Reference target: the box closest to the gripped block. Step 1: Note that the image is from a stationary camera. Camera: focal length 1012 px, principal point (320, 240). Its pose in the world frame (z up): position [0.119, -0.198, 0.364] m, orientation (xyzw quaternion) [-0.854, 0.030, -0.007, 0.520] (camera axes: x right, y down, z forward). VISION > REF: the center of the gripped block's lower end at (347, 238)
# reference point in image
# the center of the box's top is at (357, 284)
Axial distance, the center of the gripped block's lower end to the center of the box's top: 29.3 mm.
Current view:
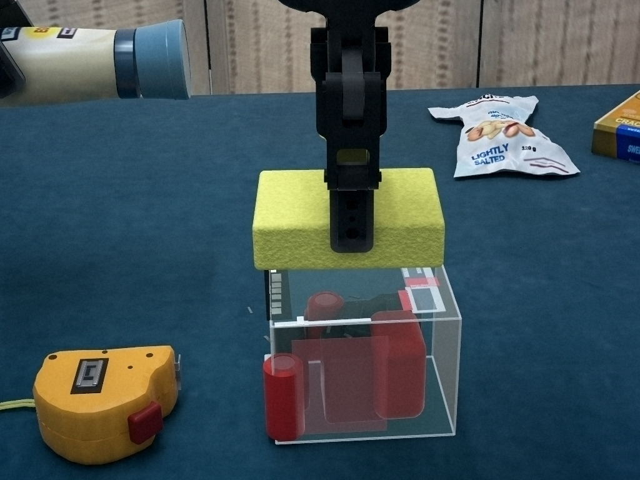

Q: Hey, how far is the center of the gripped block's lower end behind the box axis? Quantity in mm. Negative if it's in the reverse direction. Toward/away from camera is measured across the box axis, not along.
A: -0.9
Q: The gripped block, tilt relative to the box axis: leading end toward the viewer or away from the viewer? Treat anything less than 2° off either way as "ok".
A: ok
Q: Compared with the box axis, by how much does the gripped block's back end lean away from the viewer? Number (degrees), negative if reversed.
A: -1
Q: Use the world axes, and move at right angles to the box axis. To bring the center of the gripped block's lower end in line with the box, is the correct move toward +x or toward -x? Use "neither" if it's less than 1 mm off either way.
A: +x
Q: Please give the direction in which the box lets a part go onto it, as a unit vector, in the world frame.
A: [0.00, 0.00, -1.00]
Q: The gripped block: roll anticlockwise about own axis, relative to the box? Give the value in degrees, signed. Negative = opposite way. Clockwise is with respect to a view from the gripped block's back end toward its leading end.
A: -4
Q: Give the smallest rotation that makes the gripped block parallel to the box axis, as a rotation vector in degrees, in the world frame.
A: [-1, 0, 0]
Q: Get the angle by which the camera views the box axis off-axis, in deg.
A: 60
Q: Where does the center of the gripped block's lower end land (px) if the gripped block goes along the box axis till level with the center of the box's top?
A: (348, 285)
